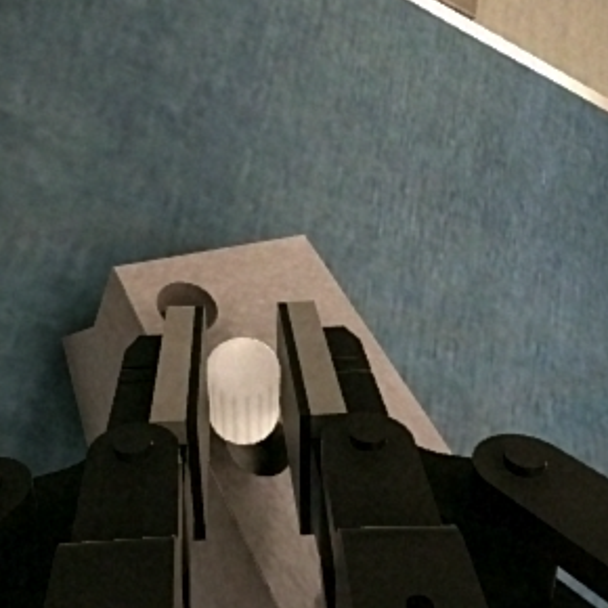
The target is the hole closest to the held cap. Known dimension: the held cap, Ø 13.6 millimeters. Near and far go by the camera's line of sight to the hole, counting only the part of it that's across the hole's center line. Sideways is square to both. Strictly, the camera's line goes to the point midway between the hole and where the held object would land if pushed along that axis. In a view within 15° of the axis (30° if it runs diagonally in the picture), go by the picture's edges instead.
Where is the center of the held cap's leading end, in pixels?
x=243, y=416
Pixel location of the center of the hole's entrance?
x=259, y=442
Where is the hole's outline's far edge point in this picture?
x=275, y=418
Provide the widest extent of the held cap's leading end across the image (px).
68 px
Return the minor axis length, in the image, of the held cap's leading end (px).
60 px
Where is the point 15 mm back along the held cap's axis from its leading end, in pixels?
x=242, y=374
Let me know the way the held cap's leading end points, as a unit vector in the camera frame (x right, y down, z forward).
[0.03, 0.67, 0.74]
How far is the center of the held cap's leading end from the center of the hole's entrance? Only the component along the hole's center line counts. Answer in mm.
4.3 mm
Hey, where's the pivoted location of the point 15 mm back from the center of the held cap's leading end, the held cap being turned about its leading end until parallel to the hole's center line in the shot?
x=269, y=375
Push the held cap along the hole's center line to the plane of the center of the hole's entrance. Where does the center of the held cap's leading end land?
x=237, y=427
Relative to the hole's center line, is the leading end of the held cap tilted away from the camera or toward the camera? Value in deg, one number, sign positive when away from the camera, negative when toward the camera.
11
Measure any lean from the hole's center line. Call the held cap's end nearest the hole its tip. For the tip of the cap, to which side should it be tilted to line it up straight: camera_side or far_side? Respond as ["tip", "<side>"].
["tip", "camera_side"]
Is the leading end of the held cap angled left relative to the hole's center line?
no
